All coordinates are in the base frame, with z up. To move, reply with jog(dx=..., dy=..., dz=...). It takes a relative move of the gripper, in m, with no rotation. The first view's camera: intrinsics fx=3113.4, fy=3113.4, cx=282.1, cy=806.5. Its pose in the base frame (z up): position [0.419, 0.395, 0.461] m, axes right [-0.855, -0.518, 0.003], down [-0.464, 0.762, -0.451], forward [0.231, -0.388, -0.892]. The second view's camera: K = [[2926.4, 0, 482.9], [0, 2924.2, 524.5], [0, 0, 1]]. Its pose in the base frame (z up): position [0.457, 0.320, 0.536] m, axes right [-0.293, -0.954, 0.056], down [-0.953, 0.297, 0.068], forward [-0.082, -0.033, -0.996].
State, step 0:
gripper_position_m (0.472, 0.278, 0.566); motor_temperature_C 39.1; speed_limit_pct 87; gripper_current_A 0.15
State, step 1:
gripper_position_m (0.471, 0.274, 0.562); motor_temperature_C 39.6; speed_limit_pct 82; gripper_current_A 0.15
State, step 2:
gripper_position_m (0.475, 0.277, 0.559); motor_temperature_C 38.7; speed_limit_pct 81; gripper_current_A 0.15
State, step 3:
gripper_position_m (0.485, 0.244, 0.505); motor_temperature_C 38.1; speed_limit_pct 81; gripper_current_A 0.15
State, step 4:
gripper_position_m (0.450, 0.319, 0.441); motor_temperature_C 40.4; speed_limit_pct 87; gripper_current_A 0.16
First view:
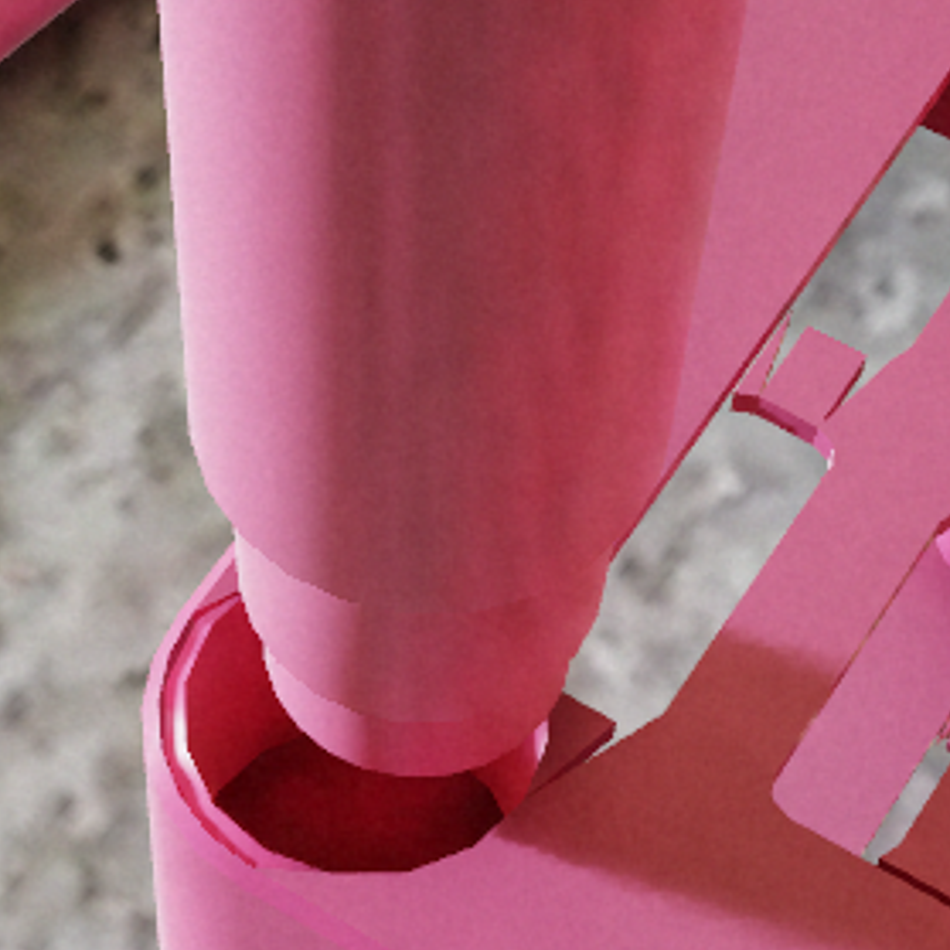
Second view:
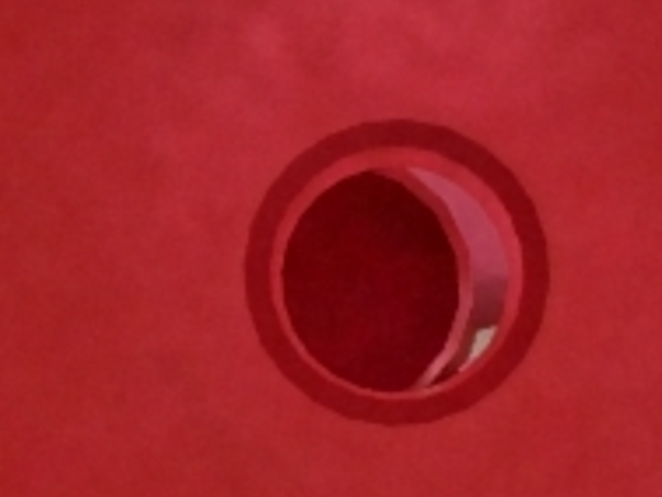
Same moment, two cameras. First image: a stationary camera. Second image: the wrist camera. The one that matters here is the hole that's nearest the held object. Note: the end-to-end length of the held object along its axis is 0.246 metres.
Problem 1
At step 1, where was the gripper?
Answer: (0.471, 0.274, 0.562)

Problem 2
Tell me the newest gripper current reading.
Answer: 0.16 A

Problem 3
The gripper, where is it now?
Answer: (0.450, 0.319, 0.441)
